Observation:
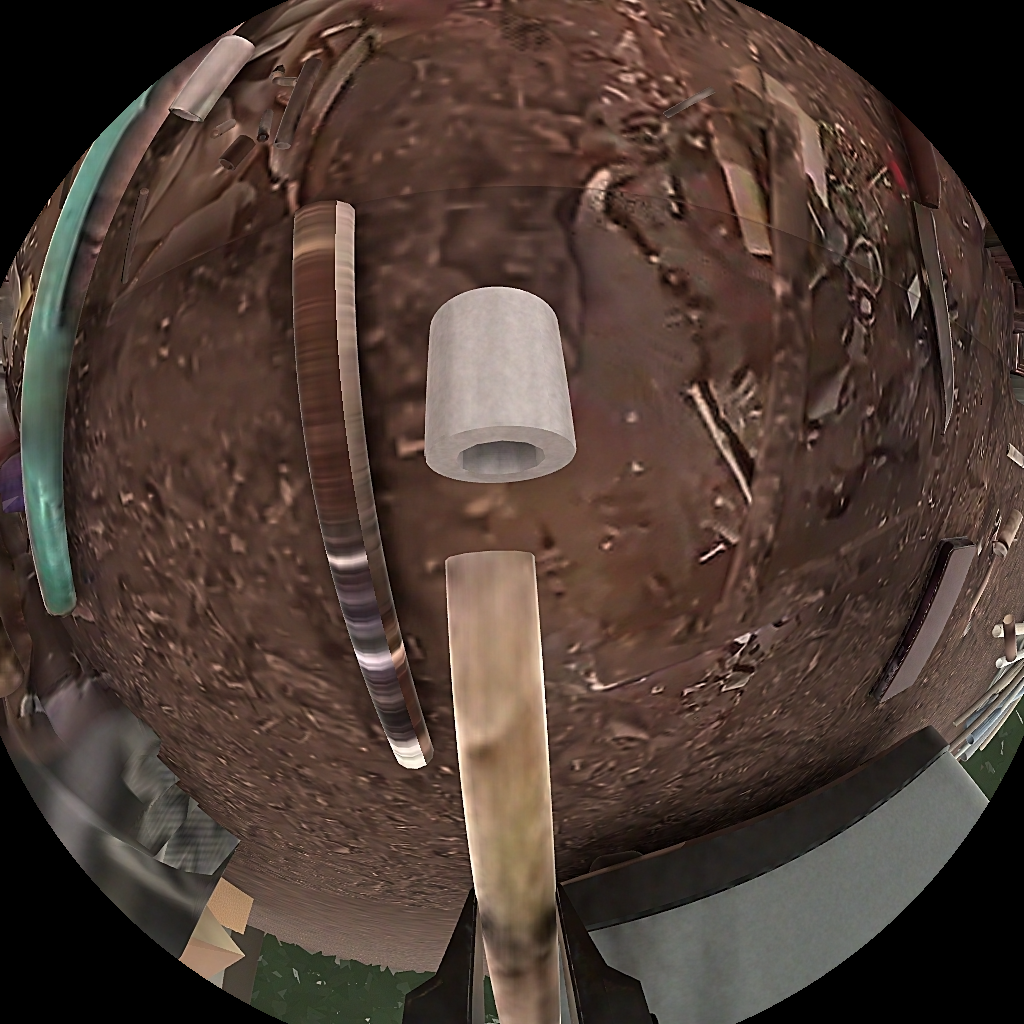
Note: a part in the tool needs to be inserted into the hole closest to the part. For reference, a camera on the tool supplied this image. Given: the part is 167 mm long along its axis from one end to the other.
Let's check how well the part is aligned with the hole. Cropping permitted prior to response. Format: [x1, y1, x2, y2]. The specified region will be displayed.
[150, 340, 730, 920]
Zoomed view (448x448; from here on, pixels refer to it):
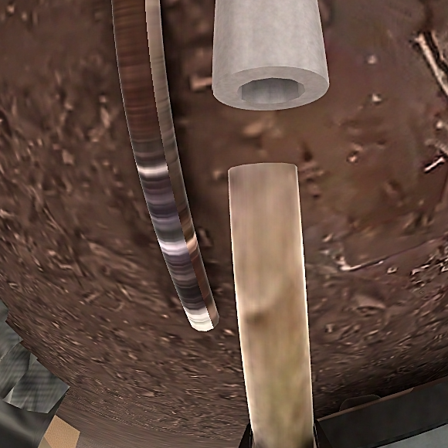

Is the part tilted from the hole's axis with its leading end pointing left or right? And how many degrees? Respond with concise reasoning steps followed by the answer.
Leading end at (262, 168)
50 mm back along its center line: (275, 347)
If it were straight, that would be at (273, 345)
The difference has a component of 1.4 px right
At about 3.69 px/mm, that's 1.4 / 3.69 = 0.4 mm
Its rear end leans asin(0.4 / 50) = 0° that way
Answer: 0°

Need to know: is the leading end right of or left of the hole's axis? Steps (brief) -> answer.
Leading end at (262, 168), hole at (270, 92)
Gap along the axis ≈ 21.3 mm
Pushed straight in, it lands at (259, 94)
Its miss has a component of 11.8 px left
Scale that way ≈ 3.53 px/mm
Offset = 11.8 / 3.53 = 3.3 mm
Answer: left

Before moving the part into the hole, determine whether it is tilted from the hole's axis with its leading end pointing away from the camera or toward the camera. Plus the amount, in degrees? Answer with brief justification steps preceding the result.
If it were straight, the part would be seen about 83° from end-on
It's seen about 81° from end-on
Its rear end leans 83 - 81 = 2° toward the camera, so its leading end points away from the camera
Answer: 2° away
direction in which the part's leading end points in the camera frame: [-0.07, -0.96, 0.27]
